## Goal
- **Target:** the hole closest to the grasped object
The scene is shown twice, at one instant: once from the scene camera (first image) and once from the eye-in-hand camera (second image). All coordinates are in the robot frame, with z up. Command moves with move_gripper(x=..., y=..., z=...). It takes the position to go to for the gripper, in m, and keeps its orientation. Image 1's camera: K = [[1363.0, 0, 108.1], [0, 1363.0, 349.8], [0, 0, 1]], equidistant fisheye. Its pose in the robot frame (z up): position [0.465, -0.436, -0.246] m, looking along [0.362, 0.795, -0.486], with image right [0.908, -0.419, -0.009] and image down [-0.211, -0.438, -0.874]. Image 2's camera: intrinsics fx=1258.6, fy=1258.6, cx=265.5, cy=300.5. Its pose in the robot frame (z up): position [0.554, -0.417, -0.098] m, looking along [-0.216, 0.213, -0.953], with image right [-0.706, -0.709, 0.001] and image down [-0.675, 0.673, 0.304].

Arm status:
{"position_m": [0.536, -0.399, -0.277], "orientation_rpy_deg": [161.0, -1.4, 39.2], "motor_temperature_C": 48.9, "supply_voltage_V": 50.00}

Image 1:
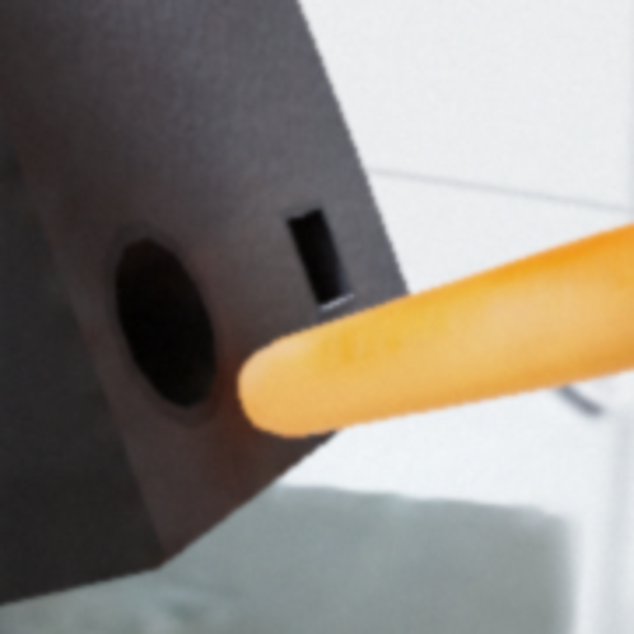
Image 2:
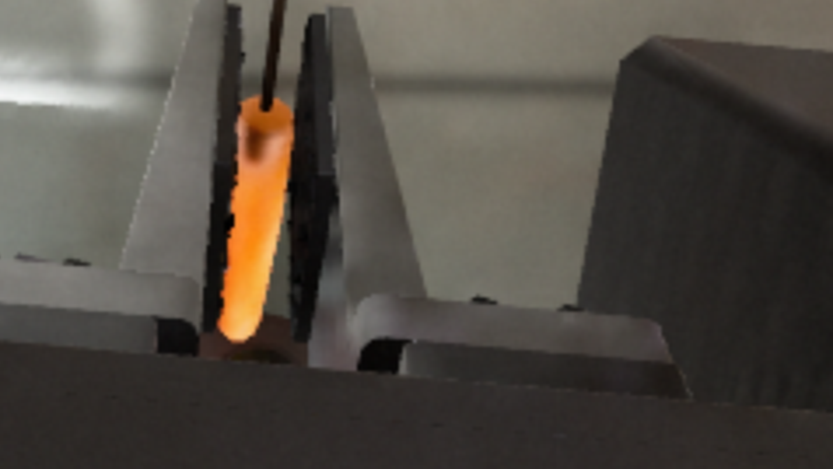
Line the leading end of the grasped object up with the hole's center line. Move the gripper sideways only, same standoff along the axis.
move_gripper(x=0.530, y=-0.399, z=-0.270)
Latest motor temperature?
48.9 C
